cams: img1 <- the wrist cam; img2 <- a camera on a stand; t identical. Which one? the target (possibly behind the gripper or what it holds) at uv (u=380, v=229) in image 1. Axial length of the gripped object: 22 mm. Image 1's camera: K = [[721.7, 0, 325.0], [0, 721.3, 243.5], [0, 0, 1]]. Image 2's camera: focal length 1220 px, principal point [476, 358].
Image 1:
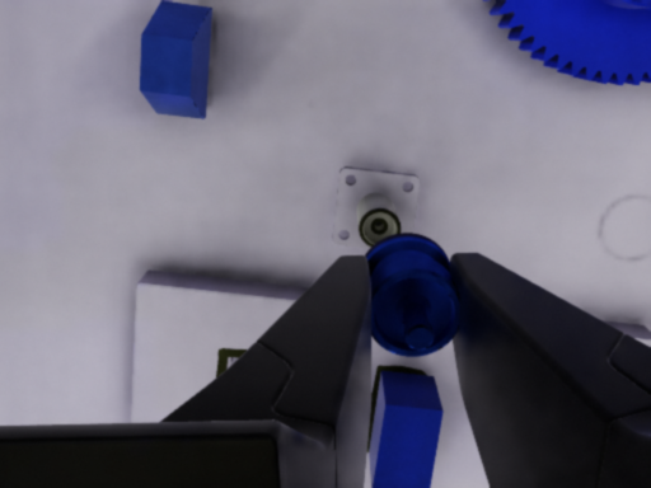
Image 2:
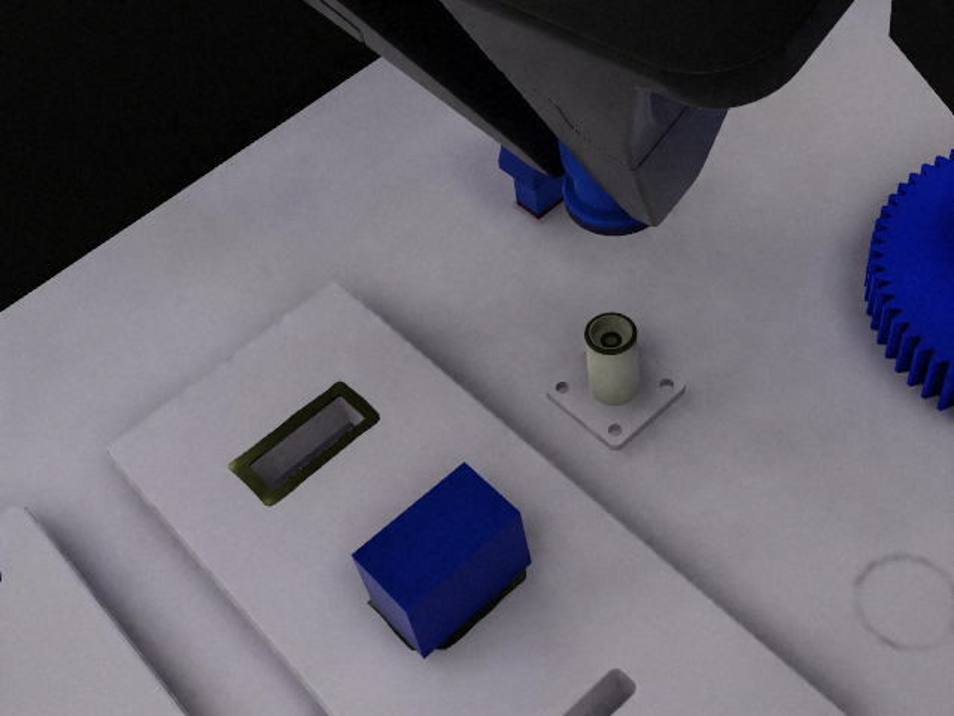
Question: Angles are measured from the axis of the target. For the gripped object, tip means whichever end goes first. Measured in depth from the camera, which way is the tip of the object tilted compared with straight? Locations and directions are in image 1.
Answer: Toward the camera

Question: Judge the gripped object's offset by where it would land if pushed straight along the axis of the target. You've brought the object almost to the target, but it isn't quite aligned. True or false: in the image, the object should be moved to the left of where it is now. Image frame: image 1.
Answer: True

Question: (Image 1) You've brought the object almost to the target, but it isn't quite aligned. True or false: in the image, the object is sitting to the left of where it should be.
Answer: False
